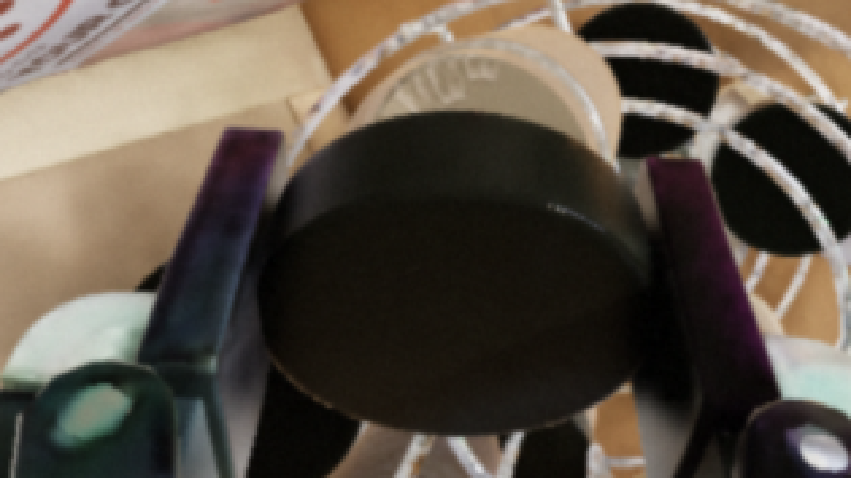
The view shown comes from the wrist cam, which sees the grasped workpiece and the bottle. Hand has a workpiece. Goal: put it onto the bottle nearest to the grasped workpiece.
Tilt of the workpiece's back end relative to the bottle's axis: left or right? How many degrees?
8° right
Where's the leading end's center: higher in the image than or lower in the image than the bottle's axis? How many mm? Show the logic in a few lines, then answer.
Leading end at (458, 253), bottle at (477, 171)
Gap along the axis ≈ 37.4 mm
Pushed straight on, it lands at (504, 190)
Its miss has a component of 18.1 px down in the image
Scale that way ≈ 6.02 px/mm
Offset = 18.1 / 6.02 = 3.0 mm
Answer: 3.0 mm lower
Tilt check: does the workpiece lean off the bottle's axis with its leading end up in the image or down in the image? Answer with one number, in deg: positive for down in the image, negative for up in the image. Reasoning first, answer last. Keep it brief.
Leading end at (458, 253)
10 mm back along its center line: (456, 319)
If it were straight, that would be at (440, 278)
The difference has a component of 45.1 px down in the image
At about 8.49 px/mm, that's 45.1 / 8.49 = 5.3 mm
Its back end leans asin(5.3 / 10) = 32° that way, so its leading end points up in the image
Answer: -32
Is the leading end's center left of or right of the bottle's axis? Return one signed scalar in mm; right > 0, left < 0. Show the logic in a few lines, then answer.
Leading end at (458, 253), bottle at (477, 171)
Gap along the axis ≈ 37.4 mm
Pushed straight on, it lands at (504, 190)
Its miss has a component of 28.0 px right
Scale that way ≈ 6.07 px/mm
Offset = 28.0 / 6.07 = 4.6 mm
Answer: 4.6
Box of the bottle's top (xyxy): [368, 57, 590, 279]
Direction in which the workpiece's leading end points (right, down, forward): [0.02, -0.70, 0.72]
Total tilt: 33°
